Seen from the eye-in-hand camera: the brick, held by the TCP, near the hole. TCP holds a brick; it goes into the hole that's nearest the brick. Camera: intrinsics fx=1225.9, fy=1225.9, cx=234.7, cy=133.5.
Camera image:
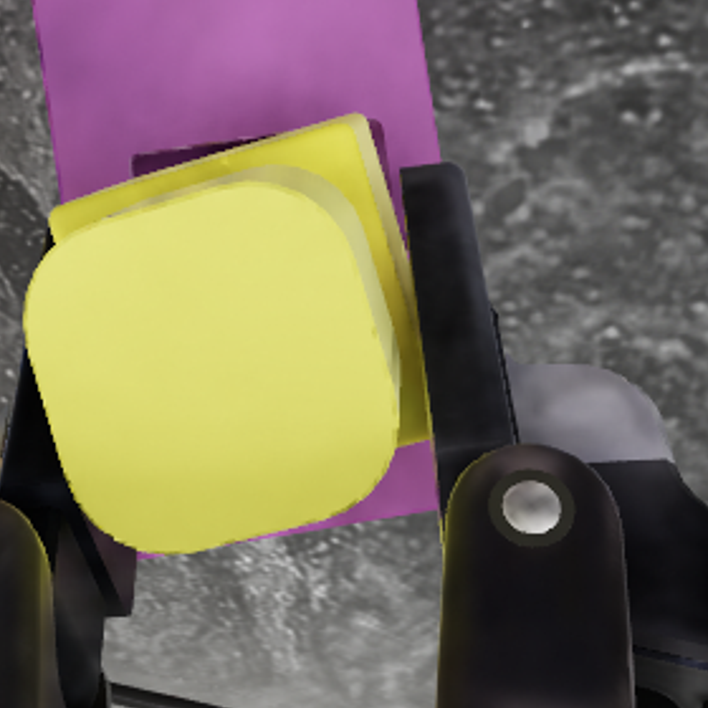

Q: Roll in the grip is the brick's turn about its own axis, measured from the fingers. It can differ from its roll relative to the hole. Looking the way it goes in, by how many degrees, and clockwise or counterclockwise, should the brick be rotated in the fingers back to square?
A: It should be rotated 9° clockwise back to square.
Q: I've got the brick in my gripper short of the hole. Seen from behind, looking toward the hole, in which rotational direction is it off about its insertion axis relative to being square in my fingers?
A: Counter-clockwise
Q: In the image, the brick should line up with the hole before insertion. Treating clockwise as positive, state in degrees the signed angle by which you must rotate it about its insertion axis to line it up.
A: +8°
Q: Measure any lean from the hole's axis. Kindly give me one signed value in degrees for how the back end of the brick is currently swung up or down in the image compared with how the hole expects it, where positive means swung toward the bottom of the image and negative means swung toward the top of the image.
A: +4°
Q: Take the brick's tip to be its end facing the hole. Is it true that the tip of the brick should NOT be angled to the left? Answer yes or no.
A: no
